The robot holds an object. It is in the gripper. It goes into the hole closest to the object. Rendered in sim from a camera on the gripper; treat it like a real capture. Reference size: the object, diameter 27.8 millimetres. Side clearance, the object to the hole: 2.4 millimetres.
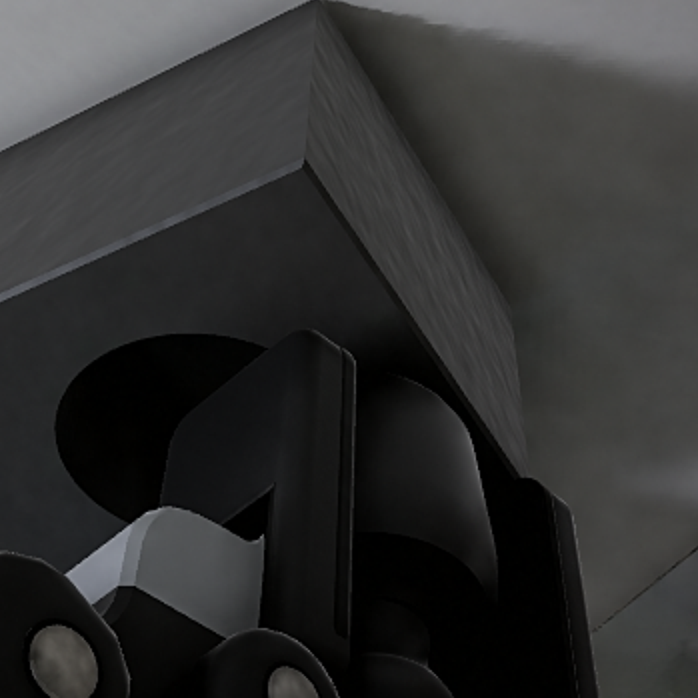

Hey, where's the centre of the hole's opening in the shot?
(203,444)

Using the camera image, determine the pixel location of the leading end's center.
(346,464)

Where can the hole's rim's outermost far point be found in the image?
(199,541)

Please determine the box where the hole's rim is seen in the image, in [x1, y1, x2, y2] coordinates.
[55, 333, 351, 541]

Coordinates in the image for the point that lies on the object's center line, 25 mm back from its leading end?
(362,649)

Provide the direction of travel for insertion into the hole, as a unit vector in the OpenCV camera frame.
[0.03, -0.60, 0.80]

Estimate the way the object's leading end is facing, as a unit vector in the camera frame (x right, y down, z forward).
[-0.05, -0.53, 0.85]

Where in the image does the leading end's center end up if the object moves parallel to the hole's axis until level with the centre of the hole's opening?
(346,445)

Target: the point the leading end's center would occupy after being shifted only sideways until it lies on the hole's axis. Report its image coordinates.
(200,463)

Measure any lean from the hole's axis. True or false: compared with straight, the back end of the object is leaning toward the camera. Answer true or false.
true

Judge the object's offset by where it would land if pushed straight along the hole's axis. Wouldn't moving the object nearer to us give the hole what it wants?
No

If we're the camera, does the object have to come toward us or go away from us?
away from us

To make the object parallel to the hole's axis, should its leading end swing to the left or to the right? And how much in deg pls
right, 4.1 degrees

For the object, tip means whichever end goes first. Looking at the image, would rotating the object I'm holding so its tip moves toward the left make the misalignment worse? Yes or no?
Yes
